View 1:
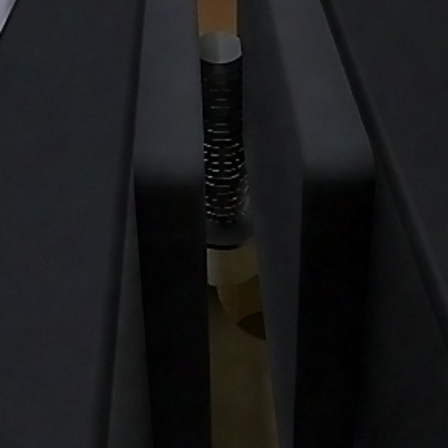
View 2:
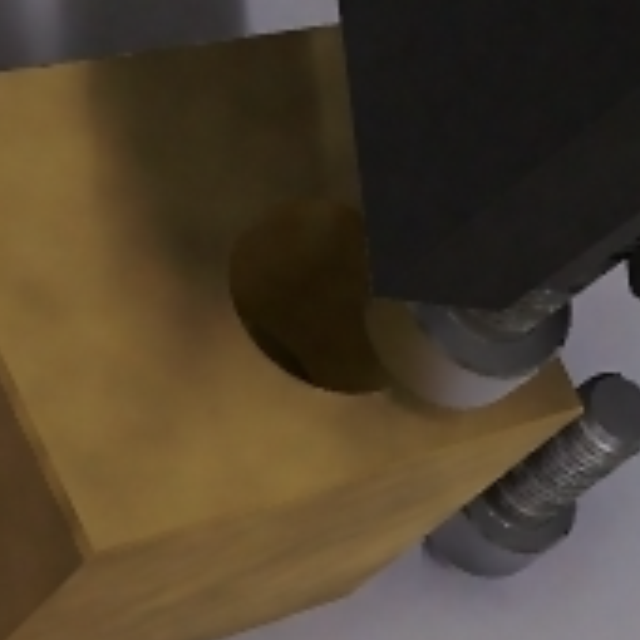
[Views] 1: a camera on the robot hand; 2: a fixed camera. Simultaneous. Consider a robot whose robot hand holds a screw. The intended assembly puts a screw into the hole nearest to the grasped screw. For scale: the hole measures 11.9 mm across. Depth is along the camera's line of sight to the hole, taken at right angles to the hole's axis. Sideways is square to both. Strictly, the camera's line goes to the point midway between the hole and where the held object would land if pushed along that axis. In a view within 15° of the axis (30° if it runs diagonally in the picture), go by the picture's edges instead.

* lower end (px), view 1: (221, 245)
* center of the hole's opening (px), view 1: (272, 280)
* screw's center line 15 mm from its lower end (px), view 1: (220, 137)
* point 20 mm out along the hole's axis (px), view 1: (274, 145)
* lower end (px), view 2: (443, 327)
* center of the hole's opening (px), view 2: (333, 295)
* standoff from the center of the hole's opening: 2.4 mm
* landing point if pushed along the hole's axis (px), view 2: (424, 344)
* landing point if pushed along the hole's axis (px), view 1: (222, 259)

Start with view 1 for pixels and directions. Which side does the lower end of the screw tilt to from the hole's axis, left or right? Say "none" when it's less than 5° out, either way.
none

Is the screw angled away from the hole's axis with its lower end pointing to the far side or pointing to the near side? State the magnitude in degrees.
4° to the near side

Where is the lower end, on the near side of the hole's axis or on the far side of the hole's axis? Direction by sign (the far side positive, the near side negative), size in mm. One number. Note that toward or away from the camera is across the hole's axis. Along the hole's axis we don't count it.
2.0

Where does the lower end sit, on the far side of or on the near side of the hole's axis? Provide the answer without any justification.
far side
